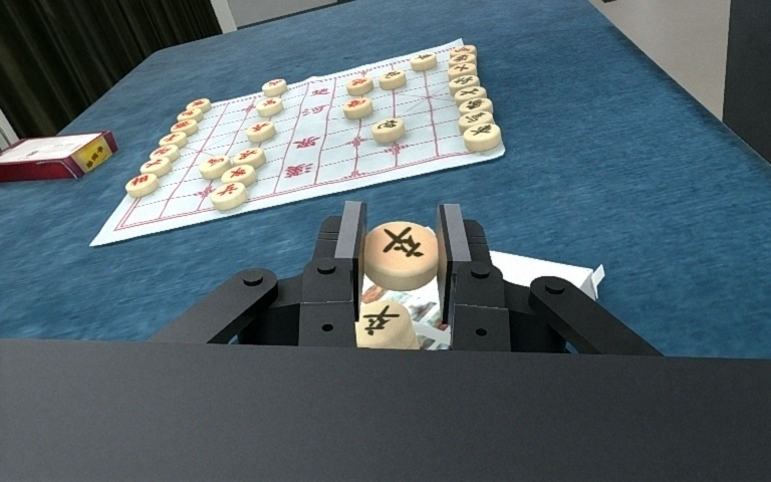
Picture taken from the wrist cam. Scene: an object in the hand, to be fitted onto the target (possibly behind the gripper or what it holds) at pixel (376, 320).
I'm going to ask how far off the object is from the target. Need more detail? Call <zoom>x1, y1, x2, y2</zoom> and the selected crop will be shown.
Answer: <zoom>300, 200, 530, 430</zoom>
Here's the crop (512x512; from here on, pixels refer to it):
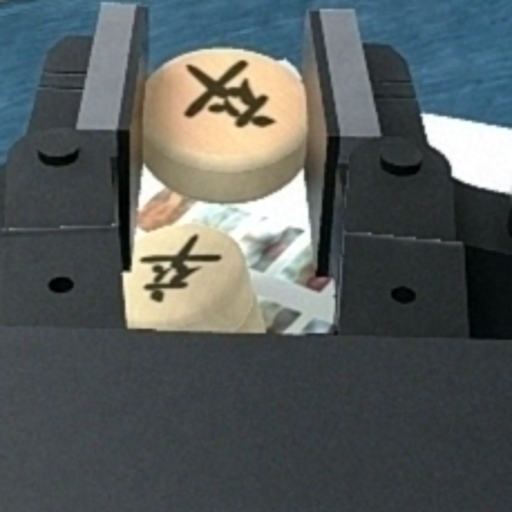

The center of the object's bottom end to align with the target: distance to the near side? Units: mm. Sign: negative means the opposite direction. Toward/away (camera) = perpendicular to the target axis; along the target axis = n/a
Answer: -16

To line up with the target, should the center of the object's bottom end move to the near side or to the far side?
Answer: Far side

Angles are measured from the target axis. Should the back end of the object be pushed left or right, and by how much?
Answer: Left, 13°

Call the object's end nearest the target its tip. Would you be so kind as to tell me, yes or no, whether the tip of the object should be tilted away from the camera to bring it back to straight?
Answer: No

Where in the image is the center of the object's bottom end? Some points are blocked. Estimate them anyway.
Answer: x=223, y=148

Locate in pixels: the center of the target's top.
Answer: x=170, y=267

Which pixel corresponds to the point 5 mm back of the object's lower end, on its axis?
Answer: x=224, y=123

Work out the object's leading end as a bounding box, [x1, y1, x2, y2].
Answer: [138, 91, 308, 210]

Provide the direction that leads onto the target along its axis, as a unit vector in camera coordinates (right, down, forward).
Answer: [0.24, 0.81, 0.54]

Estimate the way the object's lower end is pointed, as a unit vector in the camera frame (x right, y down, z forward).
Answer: [-0.01, 0.75, 0.66]

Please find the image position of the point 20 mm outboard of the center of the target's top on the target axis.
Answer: x=140, y=177

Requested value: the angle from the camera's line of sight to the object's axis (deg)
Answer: 46

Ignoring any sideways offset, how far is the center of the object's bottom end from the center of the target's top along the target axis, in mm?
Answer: 32 mm

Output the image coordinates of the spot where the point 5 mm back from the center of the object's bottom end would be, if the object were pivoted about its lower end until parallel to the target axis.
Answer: x=215, y=121

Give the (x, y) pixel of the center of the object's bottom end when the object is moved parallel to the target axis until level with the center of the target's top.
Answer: x=267, y=302
